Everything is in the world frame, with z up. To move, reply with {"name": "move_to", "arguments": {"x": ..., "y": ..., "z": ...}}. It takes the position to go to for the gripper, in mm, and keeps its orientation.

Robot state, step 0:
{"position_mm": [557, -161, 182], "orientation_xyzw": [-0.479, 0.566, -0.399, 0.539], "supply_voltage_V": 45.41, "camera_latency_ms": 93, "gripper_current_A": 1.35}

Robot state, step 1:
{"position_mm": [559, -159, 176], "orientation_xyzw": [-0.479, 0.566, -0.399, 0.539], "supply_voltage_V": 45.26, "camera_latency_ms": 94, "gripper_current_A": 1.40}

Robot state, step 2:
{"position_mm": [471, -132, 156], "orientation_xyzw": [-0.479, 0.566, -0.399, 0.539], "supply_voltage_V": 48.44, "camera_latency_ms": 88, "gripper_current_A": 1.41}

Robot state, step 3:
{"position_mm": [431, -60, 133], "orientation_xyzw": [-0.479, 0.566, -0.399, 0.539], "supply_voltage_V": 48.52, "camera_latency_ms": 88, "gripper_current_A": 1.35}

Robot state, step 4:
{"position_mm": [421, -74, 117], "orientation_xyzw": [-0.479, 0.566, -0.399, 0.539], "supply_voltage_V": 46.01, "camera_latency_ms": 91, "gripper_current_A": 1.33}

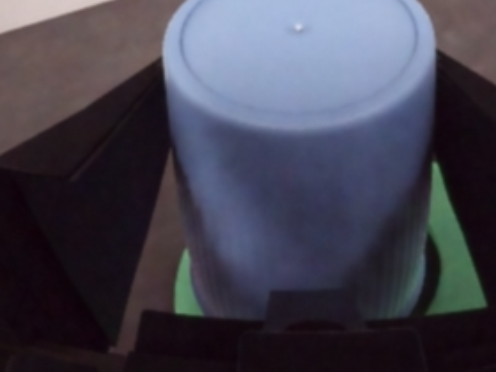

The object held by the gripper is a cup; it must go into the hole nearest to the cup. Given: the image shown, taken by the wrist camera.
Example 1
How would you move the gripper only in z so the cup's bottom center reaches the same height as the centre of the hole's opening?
{"name": "move_to", "arguments": {"x": 421, "y": -74, "z": 96}}
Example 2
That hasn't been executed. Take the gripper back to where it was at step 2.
{"name": "move_to", "arguments": {"x": 471, "y": -132, "z": 156}}
